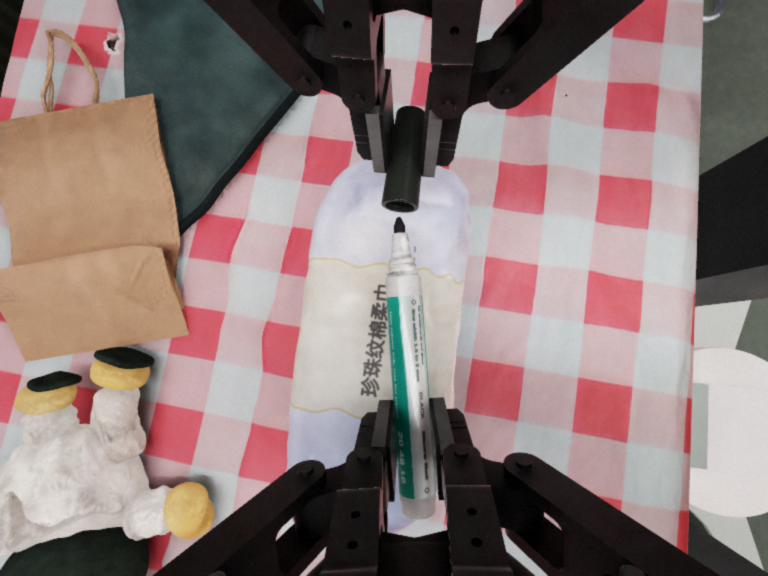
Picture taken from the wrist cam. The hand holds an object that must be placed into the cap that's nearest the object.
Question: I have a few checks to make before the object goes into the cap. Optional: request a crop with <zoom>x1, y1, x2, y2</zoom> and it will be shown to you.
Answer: <zoom>340, 190, 440, 290</zoom>
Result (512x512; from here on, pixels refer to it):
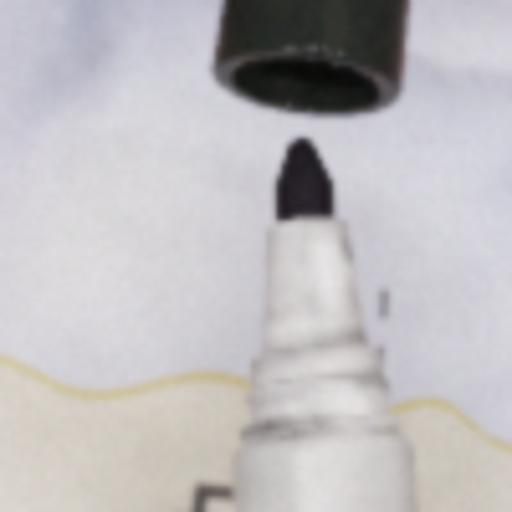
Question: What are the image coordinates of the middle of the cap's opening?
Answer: (306, 85)
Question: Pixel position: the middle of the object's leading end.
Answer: (300, 140)
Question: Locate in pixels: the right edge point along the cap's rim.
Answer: (380, 94)
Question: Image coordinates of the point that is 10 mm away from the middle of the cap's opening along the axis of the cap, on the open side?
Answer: (292, 199)
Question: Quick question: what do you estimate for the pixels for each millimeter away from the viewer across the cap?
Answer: 3.9
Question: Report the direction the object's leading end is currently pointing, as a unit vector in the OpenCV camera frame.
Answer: [-0.07, -1.00, 0.06]
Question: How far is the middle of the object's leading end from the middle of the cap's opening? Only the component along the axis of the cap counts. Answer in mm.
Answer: 3.6 mm
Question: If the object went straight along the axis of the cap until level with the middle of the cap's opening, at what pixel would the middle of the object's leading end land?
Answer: (305, 100)
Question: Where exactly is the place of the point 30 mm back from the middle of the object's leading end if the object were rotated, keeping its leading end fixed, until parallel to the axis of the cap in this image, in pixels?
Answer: (258, 479)
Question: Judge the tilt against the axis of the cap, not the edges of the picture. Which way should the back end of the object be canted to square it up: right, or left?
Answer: It should be canted left.
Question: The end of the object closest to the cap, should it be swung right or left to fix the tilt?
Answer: It should be swung right.
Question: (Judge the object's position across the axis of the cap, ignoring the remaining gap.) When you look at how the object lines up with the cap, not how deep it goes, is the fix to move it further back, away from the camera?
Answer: No
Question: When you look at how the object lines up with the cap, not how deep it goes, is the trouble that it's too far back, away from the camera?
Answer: Yes
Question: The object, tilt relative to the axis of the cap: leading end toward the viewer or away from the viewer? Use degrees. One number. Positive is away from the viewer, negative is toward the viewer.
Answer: -3.2
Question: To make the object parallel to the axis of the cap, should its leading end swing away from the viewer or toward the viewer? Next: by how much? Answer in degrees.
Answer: Away, 3.2 degrees
